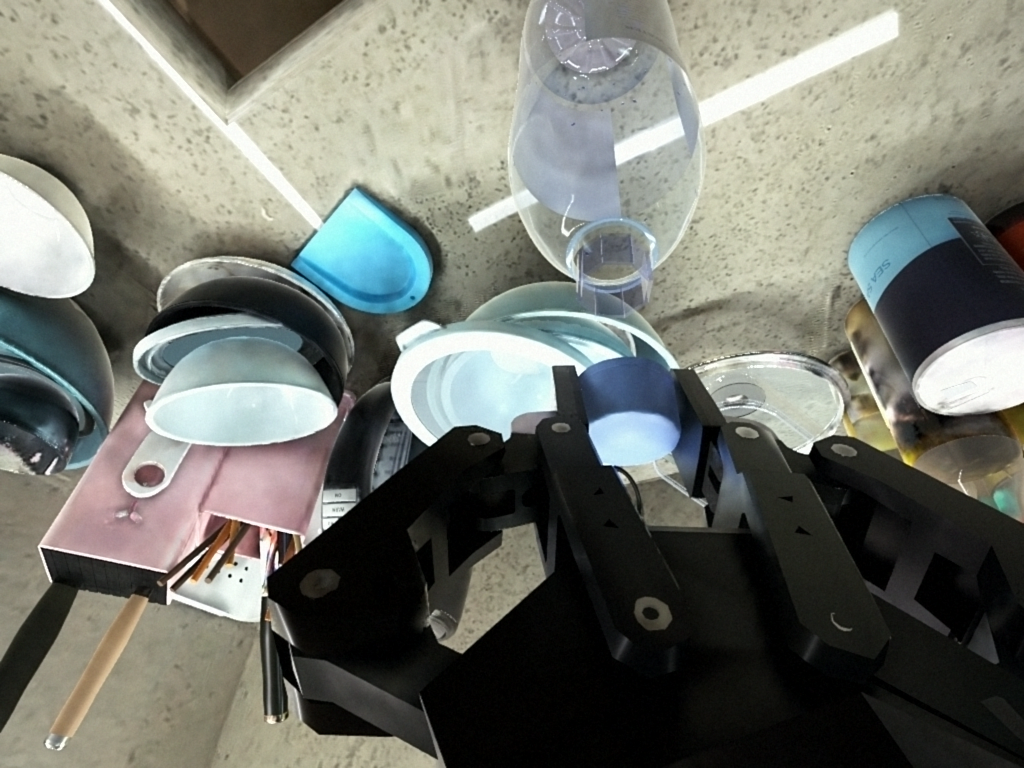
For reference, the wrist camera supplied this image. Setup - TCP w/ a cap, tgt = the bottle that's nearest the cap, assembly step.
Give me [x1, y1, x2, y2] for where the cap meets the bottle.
[500, 230, 770, 500]
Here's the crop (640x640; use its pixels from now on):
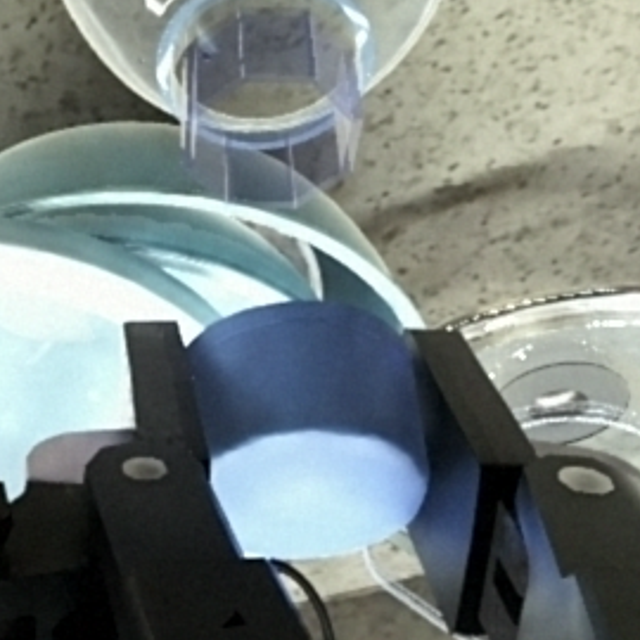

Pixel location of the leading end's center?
[290, 376]

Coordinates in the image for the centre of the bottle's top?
[270, 144]

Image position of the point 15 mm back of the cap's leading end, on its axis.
[300, 475]

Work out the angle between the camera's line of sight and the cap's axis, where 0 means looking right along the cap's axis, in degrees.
52°

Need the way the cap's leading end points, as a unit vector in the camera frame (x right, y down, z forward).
[0.04, -0.78, 0.62]

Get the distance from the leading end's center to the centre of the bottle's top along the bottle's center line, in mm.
29.4 mm

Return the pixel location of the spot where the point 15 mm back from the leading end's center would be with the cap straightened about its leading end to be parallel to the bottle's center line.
[297, 472]

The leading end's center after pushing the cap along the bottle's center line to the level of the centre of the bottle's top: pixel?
[277, 217]

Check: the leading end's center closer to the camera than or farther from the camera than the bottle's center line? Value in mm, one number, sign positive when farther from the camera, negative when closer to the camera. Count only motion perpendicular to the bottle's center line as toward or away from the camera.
13.4

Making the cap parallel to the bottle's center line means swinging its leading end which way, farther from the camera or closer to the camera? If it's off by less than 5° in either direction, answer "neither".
neither

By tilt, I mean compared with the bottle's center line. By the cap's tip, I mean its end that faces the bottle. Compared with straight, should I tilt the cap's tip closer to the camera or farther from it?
Farther from the camera.

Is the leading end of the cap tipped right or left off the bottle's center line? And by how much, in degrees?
Left, 1°
